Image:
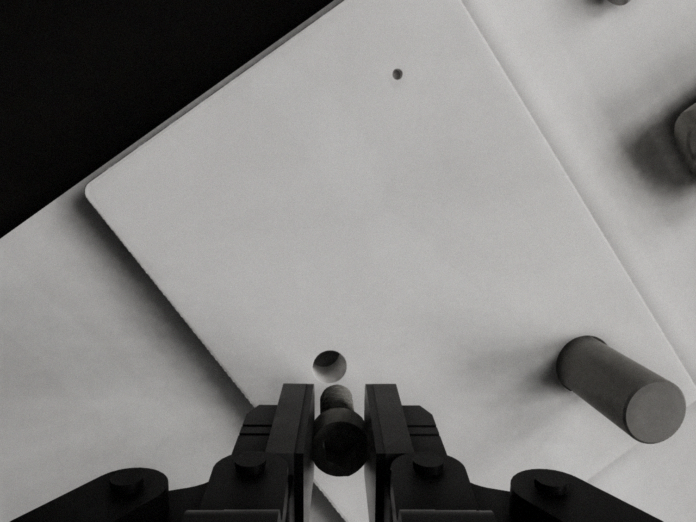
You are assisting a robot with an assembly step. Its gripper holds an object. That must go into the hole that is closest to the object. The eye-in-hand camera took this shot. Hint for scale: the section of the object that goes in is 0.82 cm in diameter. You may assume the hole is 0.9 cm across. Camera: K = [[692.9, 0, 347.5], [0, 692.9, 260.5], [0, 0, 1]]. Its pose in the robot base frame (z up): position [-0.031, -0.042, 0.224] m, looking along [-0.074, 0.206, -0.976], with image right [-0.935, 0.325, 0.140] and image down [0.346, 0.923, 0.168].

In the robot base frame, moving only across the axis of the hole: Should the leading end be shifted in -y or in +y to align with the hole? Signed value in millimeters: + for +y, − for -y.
-4.4
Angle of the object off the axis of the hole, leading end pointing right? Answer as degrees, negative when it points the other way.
5
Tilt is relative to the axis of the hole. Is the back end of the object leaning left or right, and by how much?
Left, 5°
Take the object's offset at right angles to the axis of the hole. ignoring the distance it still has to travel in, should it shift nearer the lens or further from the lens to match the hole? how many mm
nearer the lens, 4.4 mm
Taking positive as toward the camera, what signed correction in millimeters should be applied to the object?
+4.4 mm
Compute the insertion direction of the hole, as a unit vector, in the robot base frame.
[0.00, 0.00, -1.00]
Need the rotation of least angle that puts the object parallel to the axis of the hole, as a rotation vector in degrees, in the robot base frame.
[-1, -5, 0]
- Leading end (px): [336, 399]
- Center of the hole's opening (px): [329, 367]
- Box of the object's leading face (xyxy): [320, 384, 352, 415]
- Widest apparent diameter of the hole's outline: 34 px
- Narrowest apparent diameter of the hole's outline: 31 px
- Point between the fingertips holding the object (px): [339, 438]
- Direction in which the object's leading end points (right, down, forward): [-0.04, -0.18, 0.98]
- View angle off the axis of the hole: 20°
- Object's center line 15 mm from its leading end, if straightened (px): [344, 423]
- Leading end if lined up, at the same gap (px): [335, 382]
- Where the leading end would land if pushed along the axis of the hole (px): [330, 383]
